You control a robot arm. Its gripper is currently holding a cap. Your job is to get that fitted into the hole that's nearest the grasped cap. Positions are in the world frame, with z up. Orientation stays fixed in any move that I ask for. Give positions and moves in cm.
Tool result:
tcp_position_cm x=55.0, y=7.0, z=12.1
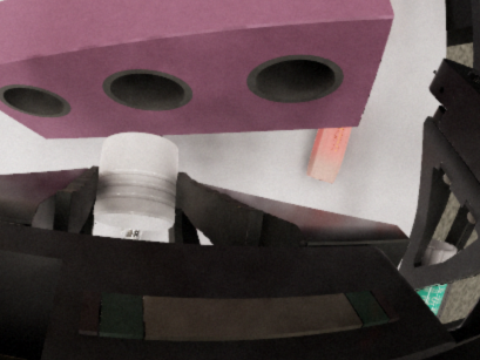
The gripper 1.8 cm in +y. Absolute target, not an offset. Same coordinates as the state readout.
x=55.0, y=8.8, z=12.1
